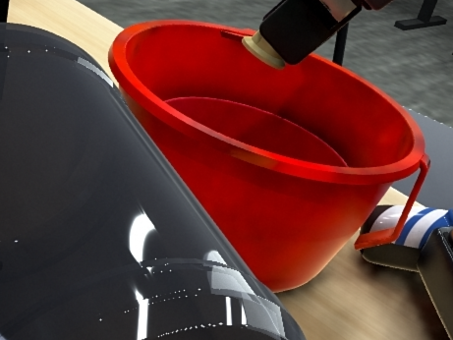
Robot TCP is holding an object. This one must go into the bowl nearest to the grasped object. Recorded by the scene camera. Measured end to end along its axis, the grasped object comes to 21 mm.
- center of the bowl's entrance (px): (272, 88)
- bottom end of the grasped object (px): (262, 54)
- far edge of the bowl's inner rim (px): (286, 46)
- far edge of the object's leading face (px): (264, 48)
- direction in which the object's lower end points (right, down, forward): [-0.56, 0.78, 0.26]
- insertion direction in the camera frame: [-0.32, 0.88, 0.36]
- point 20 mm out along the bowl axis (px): (287, 47)
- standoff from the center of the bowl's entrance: 20.5 mm
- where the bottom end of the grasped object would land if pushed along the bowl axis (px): (247, 97)
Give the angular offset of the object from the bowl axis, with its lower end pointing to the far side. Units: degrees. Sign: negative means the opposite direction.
-4
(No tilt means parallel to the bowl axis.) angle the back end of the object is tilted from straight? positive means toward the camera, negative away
-4°
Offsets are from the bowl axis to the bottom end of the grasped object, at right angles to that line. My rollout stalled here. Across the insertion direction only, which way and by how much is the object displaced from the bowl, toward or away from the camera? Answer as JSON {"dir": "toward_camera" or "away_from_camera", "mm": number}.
{"dir": "toward_camera", "mm": 21.8}
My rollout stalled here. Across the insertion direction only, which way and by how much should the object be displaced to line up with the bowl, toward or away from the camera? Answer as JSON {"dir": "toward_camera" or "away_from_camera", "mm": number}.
{"dir": "away_from_camera", "mm": 21.8}
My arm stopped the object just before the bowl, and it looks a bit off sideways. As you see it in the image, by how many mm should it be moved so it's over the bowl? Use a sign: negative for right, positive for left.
-8.9 mm
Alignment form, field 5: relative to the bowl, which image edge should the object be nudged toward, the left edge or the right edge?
Right edge
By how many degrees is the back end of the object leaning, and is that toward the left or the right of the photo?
15°, toward the right.
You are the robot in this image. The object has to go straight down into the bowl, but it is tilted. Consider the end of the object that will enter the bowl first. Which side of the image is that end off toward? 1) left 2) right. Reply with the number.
1
